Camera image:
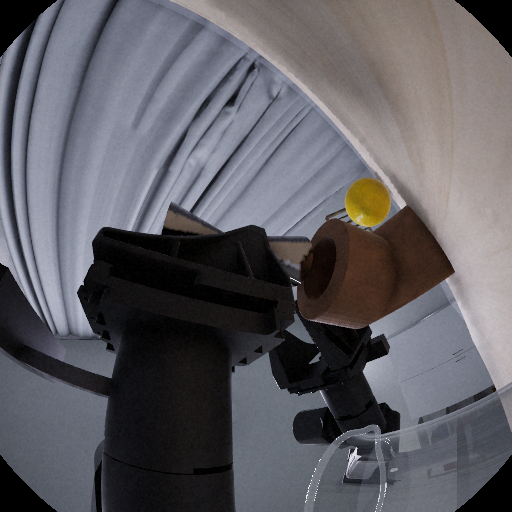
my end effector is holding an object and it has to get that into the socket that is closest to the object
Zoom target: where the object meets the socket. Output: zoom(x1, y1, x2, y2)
zoom(140, 120, 400, 380)
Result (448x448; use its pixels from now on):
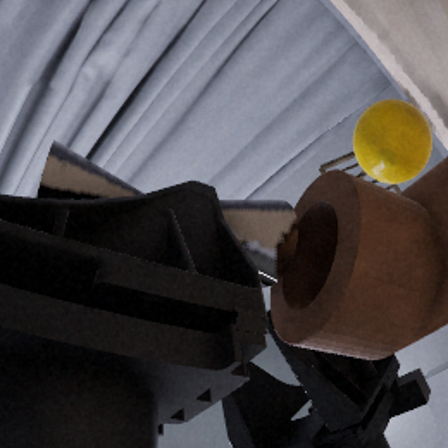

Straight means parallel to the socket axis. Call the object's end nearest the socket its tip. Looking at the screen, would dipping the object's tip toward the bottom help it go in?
Yes

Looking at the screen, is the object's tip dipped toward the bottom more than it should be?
No

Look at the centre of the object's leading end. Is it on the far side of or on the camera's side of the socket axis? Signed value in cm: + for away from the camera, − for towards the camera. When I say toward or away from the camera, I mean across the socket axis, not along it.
2.9

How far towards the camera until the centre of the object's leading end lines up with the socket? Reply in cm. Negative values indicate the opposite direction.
2.9

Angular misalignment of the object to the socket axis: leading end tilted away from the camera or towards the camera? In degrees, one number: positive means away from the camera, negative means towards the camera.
13.4

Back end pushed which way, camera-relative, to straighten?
Away from the camera.

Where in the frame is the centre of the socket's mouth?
(307, 255)

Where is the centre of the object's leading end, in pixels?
(271, 243)

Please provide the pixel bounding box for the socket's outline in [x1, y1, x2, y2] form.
[282, 200, 338, 310]

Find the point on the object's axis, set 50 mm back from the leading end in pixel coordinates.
(180, 219)

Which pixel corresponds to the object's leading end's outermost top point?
(282, 200)

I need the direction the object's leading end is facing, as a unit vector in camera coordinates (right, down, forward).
[0.90, 0.23, 0.37]

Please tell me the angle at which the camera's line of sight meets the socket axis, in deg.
65.5°

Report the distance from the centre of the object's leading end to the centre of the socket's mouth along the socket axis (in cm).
0.8 cm

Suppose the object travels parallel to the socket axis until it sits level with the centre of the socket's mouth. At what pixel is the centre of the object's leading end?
(285, 247)

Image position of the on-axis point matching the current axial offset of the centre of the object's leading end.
(291, 250)
